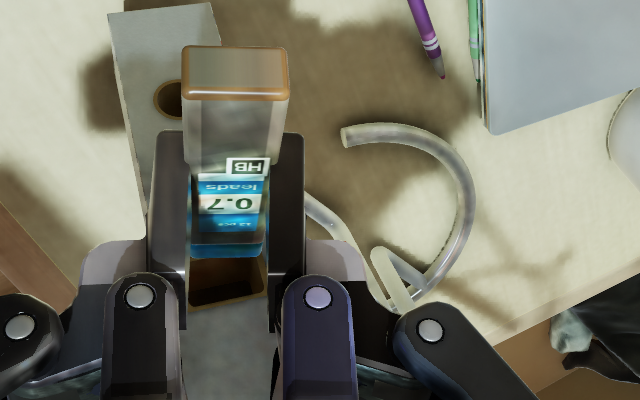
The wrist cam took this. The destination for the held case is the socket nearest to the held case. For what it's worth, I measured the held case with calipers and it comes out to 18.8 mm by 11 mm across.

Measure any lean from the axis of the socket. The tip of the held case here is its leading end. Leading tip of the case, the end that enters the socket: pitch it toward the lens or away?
Toward the lens
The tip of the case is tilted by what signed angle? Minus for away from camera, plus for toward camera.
-1.8°
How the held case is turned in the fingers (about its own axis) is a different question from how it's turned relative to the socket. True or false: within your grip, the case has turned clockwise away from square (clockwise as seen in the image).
False
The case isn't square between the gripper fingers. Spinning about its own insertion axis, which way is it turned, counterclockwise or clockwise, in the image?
counterclockwise
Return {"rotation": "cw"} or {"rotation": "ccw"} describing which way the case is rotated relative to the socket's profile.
{"rotation": "cw"}
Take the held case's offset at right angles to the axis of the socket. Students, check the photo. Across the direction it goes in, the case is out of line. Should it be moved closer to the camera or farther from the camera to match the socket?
Closer
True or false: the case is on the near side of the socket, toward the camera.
False
